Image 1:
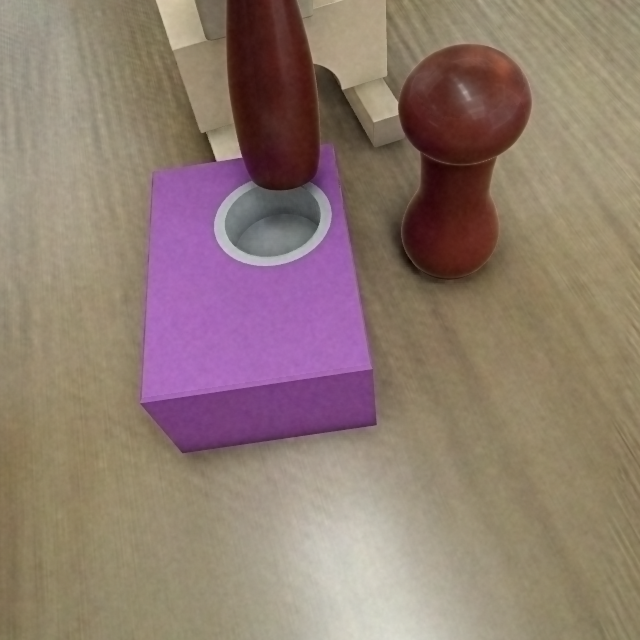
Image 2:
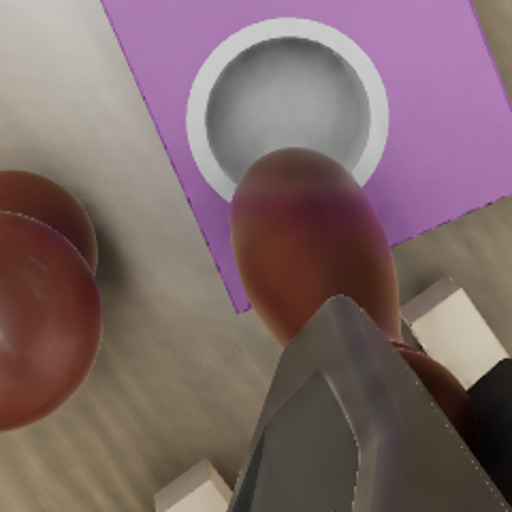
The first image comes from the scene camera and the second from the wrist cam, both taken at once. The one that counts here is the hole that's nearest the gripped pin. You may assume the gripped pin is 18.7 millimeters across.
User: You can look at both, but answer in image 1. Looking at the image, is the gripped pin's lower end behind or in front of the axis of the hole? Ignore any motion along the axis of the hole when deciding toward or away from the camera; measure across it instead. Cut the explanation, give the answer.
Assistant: Behind

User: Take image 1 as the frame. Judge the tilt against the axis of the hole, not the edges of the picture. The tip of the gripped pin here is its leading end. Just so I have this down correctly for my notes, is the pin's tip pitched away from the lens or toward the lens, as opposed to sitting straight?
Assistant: Toward

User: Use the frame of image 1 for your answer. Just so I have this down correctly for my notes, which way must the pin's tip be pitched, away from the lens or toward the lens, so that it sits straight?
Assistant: Away

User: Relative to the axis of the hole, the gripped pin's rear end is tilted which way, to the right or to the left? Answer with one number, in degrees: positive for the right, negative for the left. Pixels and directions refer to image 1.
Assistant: +4

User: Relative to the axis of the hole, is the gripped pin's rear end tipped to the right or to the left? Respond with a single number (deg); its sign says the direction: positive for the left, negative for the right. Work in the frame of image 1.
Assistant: -4

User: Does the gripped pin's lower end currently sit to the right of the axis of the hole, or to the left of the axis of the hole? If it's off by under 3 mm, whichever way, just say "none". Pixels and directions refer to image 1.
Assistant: Right

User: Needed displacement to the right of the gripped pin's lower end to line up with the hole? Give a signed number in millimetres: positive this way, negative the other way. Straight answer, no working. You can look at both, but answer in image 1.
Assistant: -5
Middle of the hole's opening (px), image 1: x=272, y=218
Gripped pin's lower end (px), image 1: x=283, y=171
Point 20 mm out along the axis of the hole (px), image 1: x=255, y=153
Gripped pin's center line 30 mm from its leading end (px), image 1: x=267, y=43
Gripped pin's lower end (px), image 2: x=292, y=203
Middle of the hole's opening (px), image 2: x=288, y=120
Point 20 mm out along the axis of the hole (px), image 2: x=307, y=138
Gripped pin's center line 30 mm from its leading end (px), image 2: x=328, y=294
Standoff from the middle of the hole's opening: 4 mm
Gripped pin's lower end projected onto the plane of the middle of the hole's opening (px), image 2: x=288, y=197
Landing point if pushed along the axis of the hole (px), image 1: x=286, y=185
